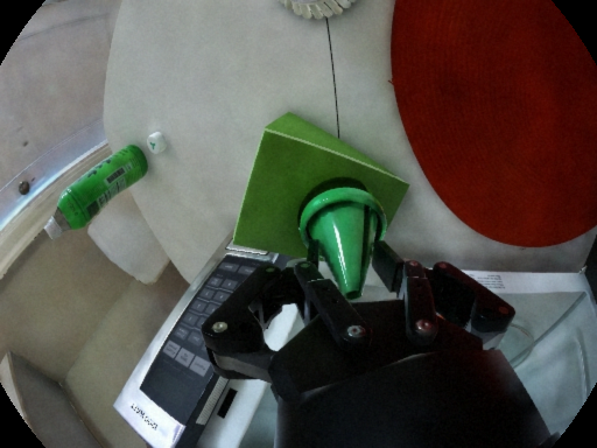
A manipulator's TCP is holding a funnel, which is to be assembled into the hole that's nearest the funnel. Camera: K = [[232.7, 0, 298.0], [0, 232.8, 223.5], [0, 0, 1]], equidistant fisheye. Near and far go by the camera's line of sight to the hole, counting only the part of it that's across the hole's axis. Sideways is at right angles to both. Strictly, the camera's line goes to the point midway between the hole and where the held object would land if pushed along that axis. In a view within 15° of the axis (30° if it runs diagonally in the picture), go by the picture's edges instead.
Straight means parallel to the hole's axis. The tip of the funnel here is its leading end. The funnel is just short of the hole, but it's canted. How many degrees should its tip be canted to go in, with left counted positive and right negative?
+16°
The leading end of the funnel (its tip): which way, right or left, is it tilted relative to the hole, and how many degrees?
Right, 16°
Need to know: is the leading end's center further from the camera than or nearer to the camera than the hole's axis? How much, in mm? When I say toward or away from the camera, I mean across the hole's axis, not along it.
2 mm further
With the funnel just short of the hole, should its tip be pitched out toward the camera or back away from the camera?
Back away from the camera
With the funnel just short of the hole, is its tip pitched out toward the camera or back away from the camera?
Out toward the camera
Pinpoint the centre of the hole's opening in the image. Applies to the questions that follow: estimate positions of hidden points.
(338, 216)
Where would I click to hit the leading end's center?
(342, 223)
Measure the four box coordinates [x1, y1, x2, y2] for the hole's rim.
[297, 177, 375, 250]
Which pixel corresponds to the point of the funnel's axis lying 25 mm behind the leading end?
(346, 245)
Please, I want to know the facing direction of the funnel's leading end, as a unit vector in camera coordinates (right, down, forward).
[0.04, -0.64, 0.76]
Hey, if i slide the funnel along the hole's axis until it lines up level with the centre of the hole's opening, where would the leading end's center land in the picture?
(338, 217)
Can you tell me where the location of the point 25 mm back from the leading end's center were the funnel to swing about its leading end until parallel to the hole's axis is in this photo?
(353, 240)
